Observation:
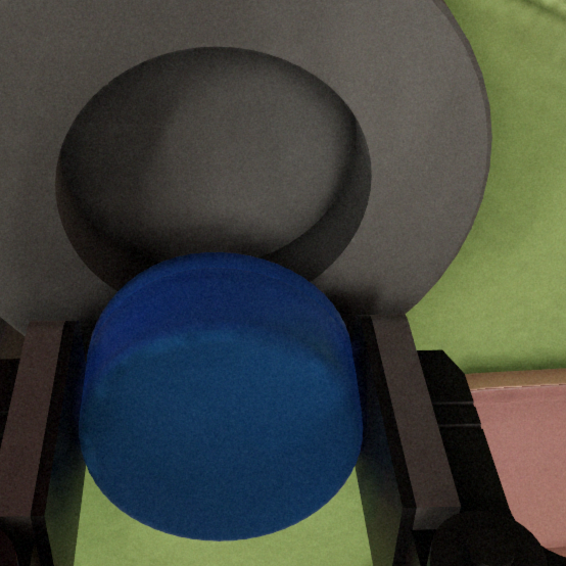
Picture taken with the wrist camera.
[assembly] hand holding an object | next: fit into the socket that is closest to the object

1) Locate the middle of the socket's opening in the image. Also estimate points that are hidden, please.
(214, 194)
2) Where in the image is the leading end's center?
(219, 363)
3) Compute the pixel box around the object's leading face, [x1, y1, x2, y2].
[89, 249, 351, 461]
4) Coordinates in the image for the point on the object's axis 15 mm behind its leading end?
(220, 426)
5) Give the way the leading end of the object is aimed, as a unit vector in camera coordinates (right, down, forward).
[0.00, -0.55, 0.83]
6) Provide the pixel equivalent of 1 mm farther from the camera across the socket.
6.1
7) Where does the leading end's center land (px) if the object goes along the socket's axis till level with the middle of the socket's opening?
(218, 348)
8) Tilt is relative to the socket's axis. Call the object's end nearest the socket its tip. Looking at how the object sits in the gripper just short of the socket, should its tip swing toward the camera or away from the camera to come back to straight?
Its tip should swing 7.8° toward the camera.
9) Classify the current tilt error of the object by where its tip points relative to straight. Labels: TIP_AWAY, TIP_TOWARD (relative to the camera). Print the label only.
TIP_AWAY
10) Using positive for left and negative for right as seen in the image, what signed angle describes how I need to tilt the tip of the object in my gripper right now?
3.0°
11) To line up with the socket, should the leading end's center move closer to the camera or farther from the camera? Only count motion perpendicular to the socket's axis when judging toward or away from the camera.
closer
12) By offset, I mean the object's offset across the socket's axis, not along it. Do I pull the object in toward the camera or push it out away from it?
Pull it in toward the camera, 28.6 mm.
